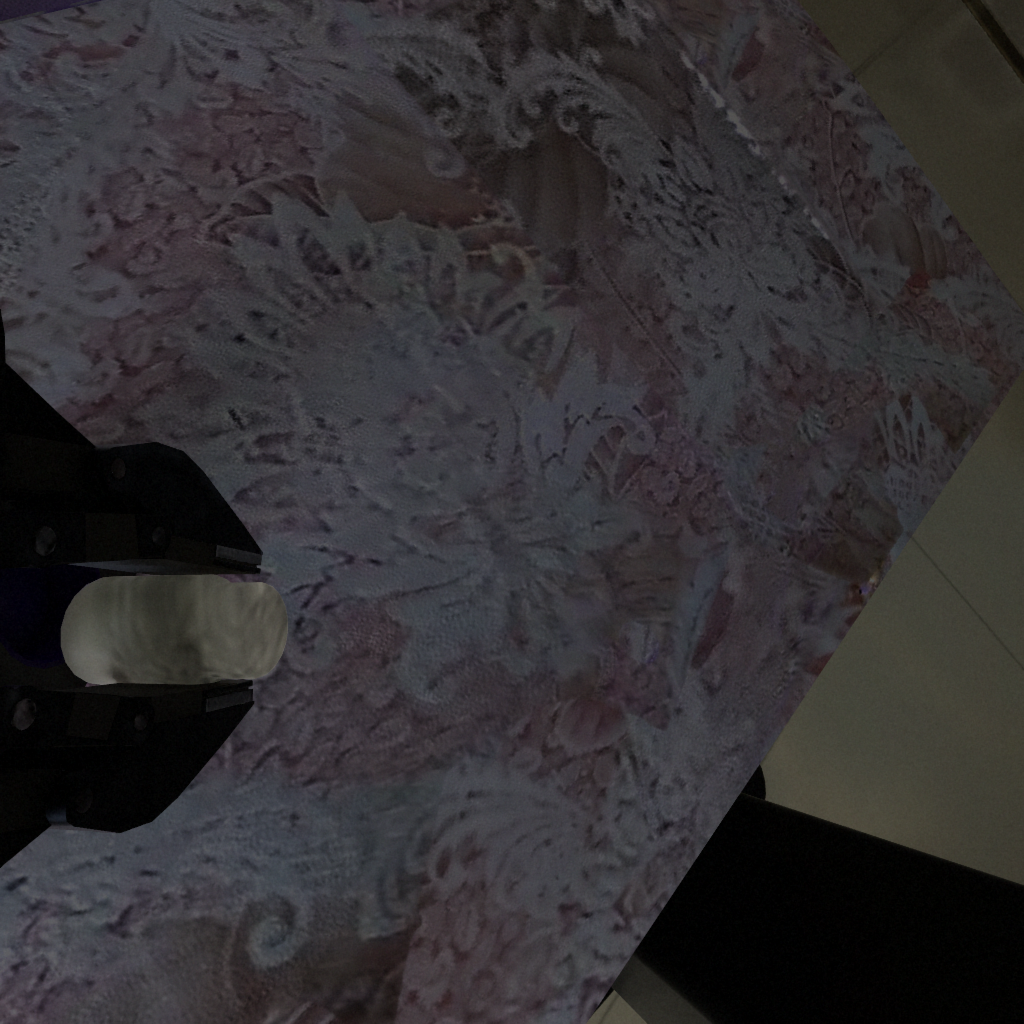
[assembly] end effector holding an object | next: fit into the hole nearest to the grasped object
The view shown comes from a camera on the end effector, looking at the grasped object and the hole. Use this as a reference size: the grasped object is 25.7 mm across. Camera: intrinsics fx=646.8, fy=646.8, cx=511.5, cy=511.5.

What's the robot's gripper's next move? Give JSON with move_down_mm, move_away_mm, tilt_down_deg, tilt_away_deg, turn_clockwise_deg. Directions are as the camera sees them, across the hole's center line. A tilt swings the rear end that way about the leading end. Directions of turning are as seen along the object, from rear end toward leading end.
{"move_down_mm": -7.9, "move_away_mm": -11.6, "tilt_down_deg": -1, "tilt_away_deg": 7, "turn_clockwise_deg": 0}
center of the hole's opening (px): (52, 597)
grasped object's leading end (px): (103, 629)
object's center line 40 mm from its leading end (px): (249, 629)
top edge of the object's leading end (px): (106, 576)
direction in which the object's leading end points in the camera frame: [-0.98, 0.04, 0.21]
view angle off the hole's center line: 49 degrees
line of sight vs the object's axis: 46 degrees
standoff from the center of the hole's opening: 4 mm
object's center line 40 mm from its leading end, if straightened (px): (260, 624)
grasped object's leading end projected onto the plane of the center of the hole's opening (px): (88, 630)
